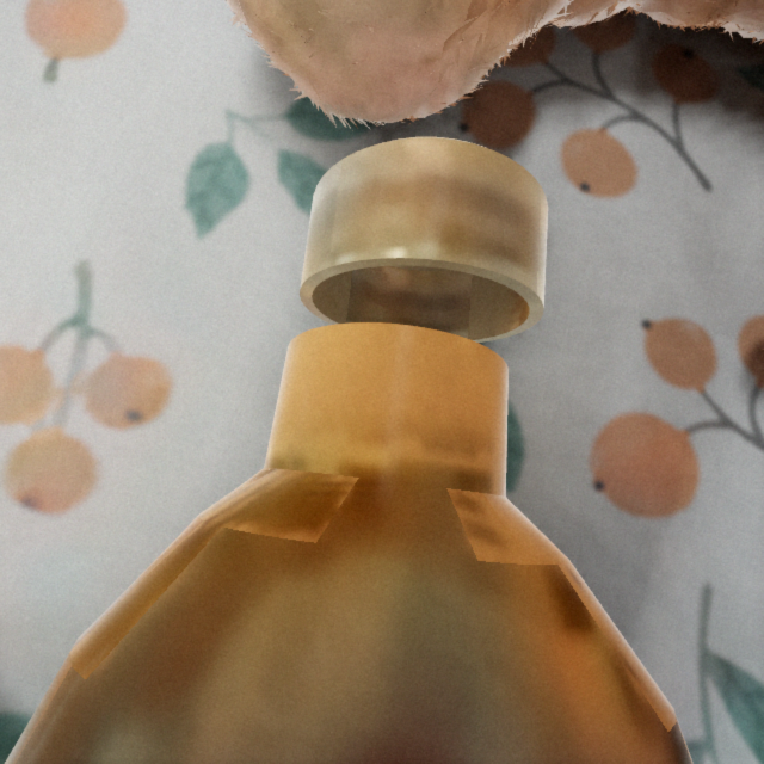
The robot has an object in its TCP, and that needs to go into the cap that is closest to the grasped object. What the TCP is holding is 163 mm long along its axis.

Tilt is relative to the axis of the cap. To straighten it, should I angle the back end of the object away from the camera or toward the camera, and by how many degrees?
Away from the camera, 8 degrees
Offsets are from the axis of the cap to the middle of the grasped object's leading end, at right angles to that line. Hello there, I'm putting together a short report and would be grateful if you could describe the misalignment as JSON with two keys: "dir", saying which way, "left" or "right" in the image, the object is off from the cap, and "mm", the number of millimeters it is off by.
{"dir": "left", "mm": 3}
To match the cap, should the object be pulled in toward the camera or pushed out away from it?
Pushed out
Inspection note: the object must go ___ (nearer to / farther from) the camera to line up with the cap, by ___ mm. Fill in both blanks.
Farther from, 2 mm
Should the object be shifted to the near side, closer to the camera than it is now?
No
